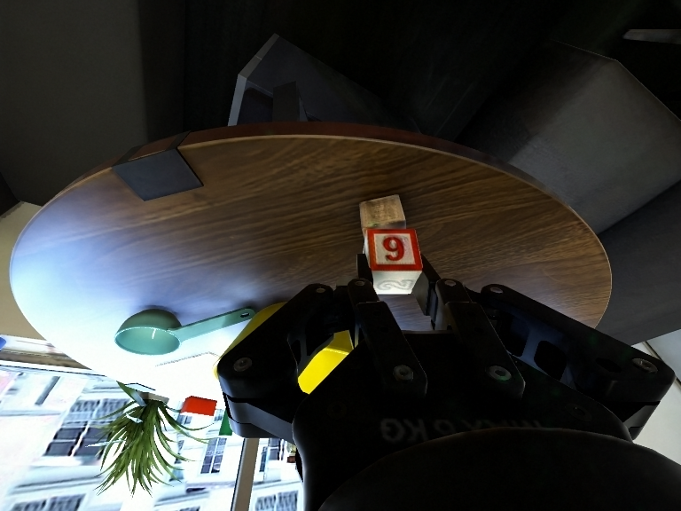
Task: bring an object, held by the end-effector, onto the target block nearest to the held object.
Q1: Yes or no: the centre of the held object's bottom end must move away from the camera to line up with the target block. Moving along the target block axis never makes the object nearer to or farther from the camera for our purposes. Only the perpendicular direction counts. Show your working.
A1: Leading end at [386, 242], target block at [386, 239]
Gap along the axis ≈ 7.0 mm
Pushed straight on, it lands at [385, 235]
Its miss has a component of 4.4 px towards the camera
Scale that way ≈ 1.05 px/mm
Offset = 4.4 / 1.05 = 4.2 mm
=> yes

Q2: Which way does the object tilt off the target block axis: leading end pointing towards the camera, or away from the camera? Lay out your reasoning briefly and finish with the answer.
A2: If it were straight, the object would be seen about 46° from end-on
It's seen about 55° from end-on
Its tail end leans 55 - 46 = 9° away from the camera, so its leading end points towards the camera
=> towards

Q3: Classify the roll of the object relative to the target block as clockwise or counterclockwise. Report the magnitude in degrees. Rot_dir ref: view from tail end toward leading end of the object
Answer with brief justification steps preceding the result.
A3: Across its leading end, its midline runs from [364, 242] to [409, 242]
Matched to the target block, that would run from [364, 246] to [410, 239]
So it's rolled about 16° clockwise
=> 16° clockwise

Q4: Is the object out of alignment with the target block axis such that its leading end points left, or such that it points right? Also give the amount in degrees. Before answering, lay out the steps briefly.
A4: Leading end at [386, 242]
20 mm back along its center line: [389, 269]
If it were straight, that would be at [391, 266]
The difference has a component of 1.7 px left
At about 1.68 px/mm, that's 1.7 / 1.68 = 1.0 mm
Its tail end leans asin(1.0 / 20) = 3° that way, so its leading end points right
=> 3° right

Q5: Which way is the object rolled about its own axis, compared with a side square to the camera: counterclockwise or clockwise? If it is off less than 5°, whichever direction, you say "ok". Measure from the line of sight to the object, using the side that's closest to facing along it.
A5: clockwise

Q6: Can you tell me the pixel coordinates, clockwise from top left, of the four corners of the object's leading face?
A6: [366, 227], [415, 228], [404, 255], [362, 255]

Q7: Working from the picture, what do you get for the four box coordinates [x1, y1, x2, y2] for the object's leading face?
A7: [362, 227, 415, 255]

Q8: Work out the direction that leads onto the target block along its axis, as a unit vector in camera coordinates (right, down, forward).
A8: [-0.01, -0.74, 0.67]
